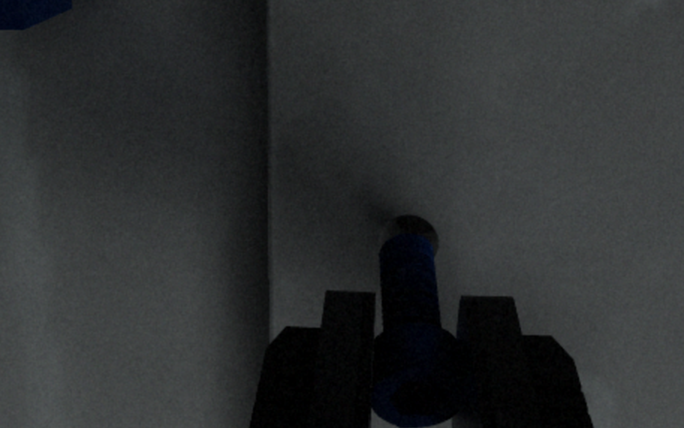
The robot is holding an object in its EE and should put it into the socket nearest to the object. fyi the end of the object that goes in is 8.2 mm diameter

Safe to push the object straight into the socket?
Not yet. Swing the object's tail end 13° left and 16° closer to the camera, pivoting on its leading end. Then slide it straight in.
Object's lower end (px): [406, 252]
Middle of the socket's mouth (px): [408, 242]
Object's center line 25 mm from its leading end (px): [416, 380]
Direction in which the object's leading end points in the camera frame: [-0.01, -0.68, 0.73]
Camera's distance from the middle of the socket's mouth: 15.0 cm
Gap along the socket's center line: 4.7 mm
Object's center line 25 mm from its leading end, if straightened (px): [385, 332]
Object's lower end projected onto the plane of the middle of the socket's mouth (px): [409, 239]
